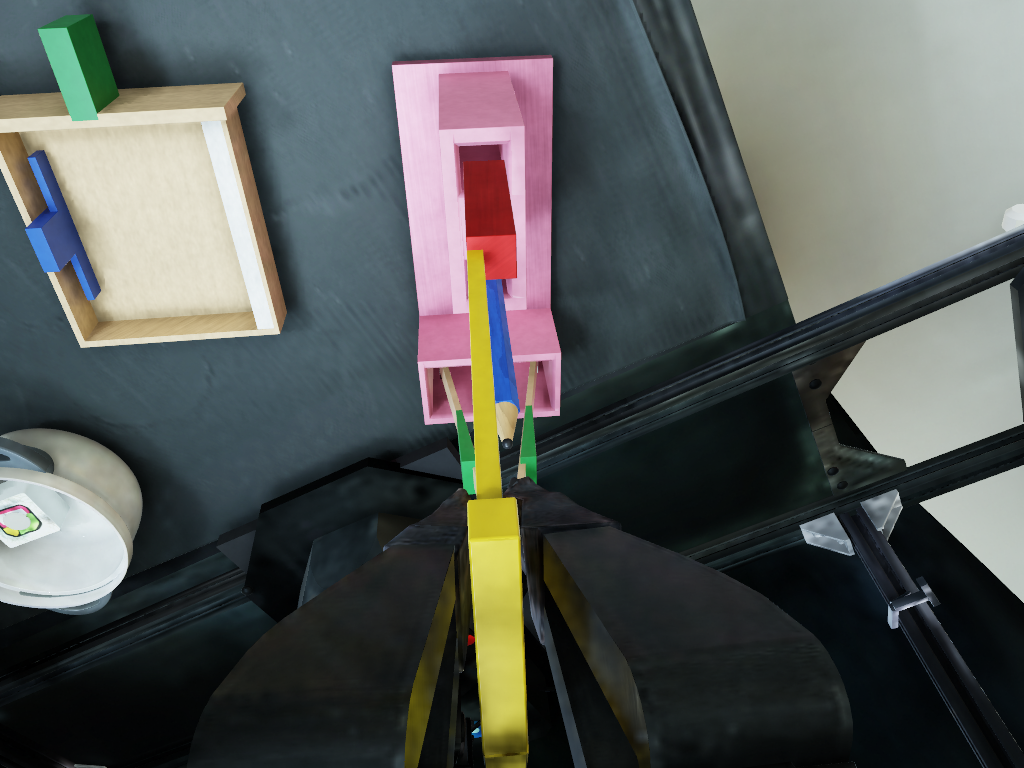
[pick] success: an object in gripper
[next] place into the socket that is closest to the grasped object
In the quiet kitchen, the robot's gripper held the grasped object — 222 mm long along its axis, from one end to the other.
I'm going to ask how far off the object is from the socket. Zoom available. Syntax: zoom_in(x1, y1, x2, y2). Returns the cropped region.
zoom_in(350, 50, 580, 280)
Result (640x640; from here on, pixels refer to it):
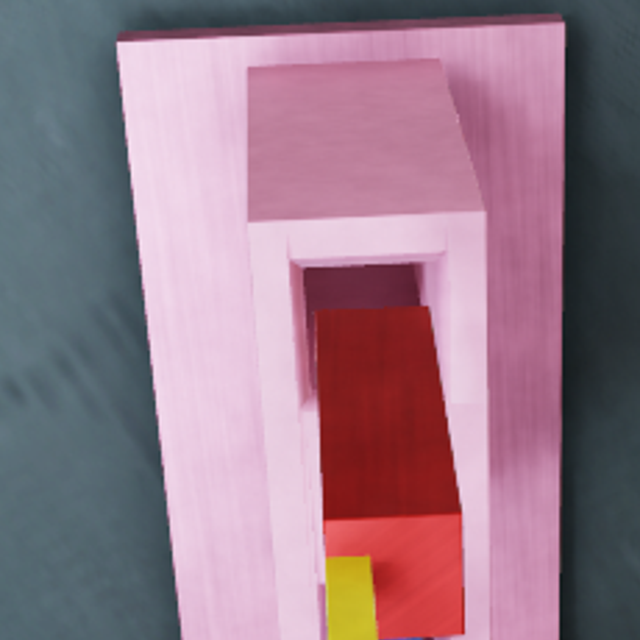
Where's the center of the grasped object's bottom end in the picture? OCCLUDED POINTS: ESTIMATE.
(374, 362)
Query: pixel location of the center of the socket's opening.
(372, 333)
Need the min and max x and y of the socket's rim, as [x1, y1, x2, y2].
[291, 255, 448, 409]
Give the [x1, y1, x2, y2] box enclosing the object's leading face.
[313, 304, 432, 419]
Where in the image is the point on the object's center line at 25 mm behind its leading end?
(382, 443)
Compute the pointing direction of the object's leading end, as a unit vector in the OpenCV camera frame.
[-0.07, -0.61, 0.79]
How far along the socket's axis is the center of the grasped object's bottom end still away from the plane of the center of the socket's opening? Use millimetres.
32.4 mm
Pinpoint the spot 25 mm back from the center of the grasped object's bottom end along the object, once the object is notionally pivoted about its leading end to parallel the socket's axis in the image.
(384, 438)
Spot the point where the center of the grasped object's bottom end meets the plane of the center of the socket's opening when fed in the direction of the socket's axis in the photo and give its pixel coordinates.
(363, 279)
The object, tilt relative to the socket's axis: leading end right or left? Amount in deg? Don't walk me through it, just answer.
0.9 degrees right
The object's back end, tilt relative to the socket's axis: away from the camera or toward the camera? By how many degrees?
1.2 degrees away
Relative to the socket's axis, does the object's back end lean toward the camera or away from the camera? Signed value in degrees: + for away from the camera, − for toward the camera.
1.2
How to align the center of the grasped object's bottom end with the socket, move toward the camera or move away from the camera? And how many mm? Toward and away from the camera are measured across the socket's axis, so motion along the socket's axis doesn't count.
8.1 mm away
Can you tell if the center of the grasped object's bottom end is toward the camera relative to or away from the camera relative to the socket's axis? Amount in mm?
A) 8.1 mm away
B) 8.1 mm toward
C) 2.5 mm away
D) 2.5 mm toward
B
